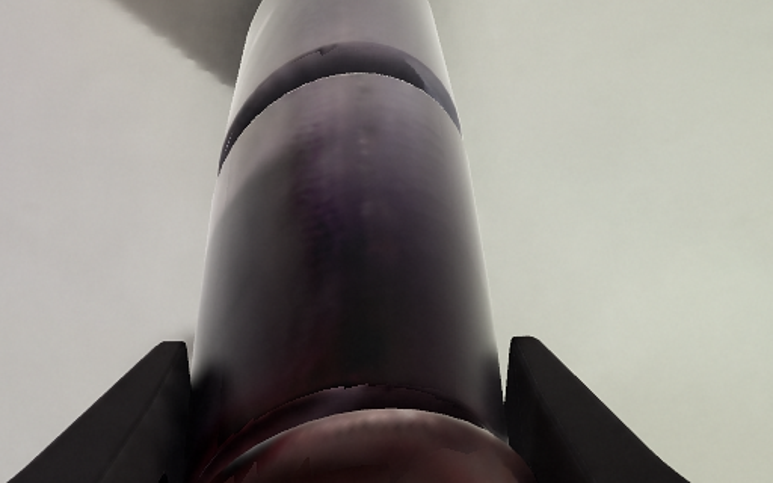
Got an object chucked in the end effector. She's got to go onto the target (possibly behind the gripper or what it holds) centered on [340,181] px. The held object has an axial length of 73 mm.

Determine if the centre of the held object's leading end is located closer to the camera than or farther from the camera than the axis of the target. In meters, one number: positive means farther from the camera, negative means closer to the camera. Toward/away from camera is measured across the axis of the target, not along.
0.0018
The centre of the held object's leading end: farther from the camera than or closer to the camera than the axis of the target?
farther
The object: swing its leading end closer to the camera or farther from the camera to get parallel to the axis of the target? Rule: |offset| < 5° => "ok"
ok
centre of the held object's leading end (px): (340, 209)
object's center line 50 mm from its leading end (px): (344, 463)
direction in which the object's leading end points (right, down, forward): [-0.09, -0.49, 0.87]
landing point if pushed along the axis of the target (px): (340, 191)
